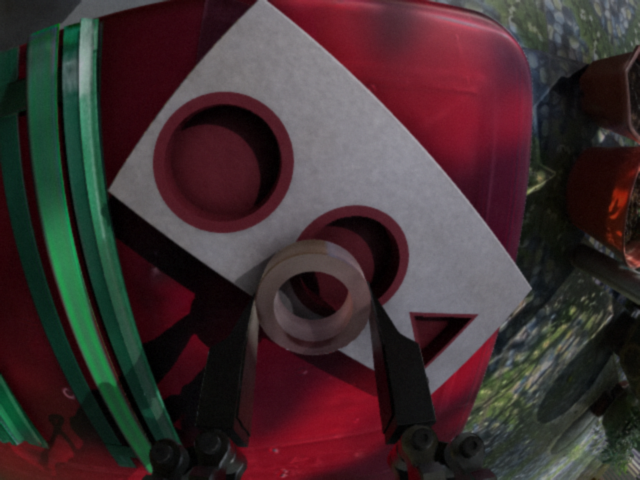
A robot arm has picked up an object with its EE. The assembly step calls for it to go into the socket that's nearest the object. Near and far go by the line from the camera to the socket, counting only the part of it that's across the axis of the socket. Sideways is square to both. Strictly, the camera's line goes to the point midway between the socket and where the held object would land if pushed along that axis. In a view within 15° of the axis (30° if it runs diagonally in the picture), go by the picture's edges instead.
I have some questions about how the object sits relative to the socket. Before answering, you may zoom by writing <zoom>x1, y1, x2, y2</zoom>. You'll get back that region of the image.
<zoom>180, 160, 500, 480</zoom>
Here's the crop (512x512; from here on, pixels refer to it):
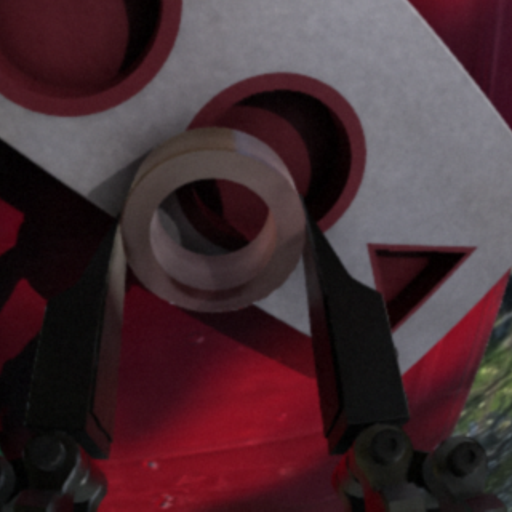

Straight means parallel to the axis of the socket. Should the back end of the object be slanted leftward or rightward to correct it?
It should be slanted rightward.

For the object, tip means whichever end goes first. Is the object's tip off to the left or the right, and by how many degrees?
The right, 6.9°

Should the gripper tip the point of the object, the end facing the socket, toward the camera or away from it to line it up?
Toward the camera

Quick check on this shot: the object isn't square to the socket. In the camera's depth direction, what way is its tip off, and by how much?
Away from the camera, 7.9°

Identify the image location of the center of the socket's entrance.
[274, 170]

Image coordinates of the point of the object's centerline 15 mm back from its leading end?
[213, 234]

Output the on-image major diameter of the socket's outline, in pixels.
166 px

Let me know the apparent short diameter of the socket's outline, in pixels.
144 px

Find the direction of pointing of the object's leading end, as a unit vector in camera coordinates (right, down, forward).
[-0.02, -0.27, 0.96]

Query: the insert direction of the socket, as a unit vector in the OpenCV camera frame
[-0.19, -0.34, 0.92]

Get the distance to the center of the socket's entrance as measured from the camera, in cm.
13.9 cm

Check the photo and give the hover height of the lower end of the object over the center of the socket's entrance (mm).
5 mm

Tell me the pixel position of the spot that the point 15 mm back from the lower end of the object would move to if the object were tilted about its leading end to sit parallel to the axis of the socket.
[224, 237]

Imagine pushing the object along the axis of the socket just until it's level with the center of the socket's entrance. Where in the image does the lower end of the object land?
[210, 198]
